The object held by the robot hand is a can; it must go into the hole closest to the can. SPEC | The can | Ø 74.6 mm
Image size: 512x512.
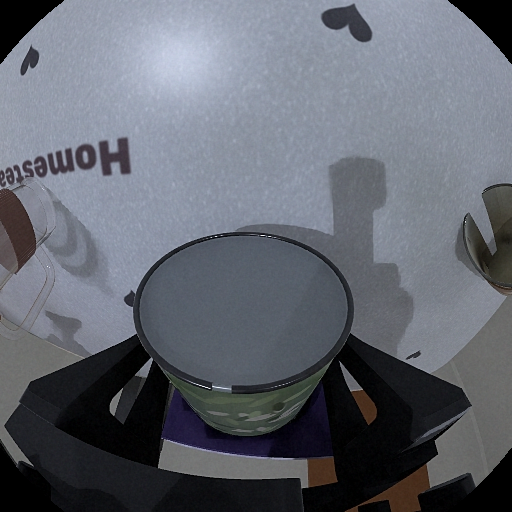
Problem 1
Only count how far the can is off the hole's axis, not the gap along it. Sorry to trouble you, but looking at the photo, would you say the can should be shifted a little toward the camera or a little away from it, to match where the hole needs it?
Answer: away

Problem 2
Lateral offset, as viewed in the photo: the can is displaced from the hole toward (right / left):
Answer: Left
